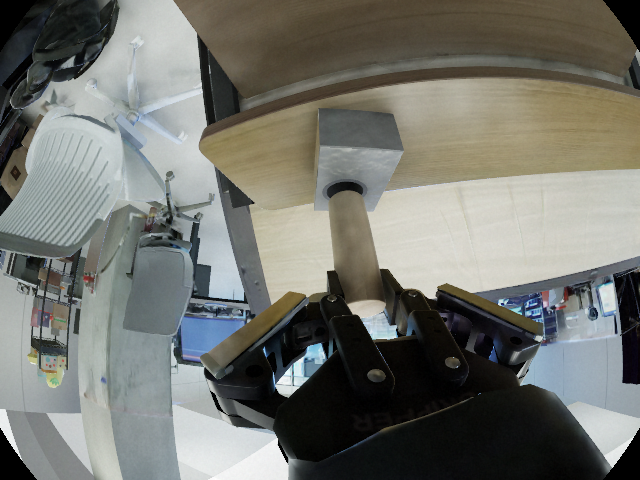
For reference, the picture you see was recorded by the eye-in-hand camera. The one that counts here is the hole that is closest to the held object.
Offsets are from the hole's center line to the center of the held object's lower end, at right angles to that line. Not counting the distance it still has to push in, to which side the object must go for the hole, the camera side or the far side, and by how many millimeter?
To the far side, 2.6 mm.
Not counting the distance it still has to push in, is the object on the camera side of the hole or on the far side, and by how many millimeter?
On the camera side, 2.6 mm.
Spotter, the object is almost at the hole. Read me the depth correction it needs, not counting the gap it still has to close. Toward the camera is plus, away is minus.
-2.6 mm
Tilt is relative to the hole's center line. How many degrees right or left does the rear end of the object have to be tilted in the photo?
4° left.
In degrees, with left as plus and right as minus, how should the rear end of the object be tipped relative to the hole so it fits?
+4°
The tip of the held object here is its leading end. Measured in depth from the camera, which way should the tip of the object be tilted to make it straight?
Toward the camera
